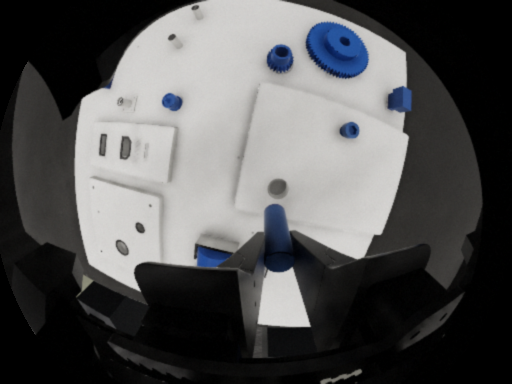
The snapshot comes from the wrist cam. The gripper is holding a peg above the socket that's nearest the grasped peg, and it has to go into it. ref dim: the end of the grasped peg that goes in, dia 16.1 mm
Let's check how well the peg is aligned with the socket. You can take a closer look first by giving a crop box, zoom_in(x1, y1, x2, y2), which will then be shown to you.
zoom_in(210, 140, 330, 260)
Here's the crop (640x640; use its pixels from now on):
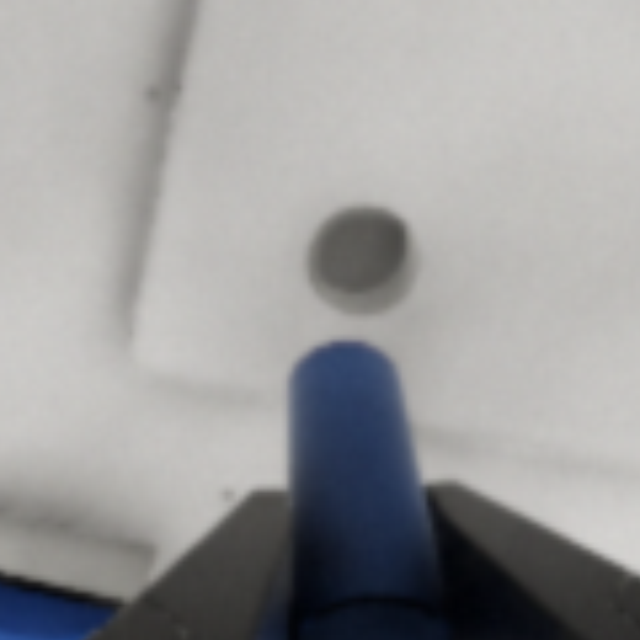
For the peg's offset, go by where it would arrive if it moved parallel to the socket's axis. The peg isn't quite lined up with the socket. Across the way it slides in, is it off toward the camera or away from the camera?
away
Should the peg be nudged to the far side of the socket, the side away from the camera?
No
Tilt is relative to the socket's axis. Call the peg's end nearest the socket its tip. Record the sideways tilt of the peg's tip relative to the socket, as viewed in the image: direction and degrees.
Right, 4°
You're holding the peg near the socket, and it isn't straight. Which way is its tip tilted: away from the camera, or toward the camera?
toward
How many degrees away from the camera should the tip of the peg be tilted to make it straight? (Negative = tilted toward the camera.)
10°
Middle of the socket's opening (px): [363, 261]
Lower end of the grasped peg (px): [344, 389]
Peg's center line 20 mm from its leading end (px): [353, 475]
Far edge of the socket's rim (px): [379, 313]
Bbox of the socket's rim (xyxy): [307, 205, 418, 315]
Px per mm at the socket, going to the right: 6.7
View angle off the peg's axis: 31 degrees
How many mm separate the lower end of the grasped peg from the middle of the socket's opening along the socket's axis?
Hard to tell when looking along the axis: about 5 to 21 mm. A side view would help.
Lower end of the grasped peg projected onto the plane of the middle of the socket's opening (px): [336, 355]
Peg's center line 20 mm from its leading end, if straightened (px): [356, 448]
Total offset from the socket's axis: 15.1 mm
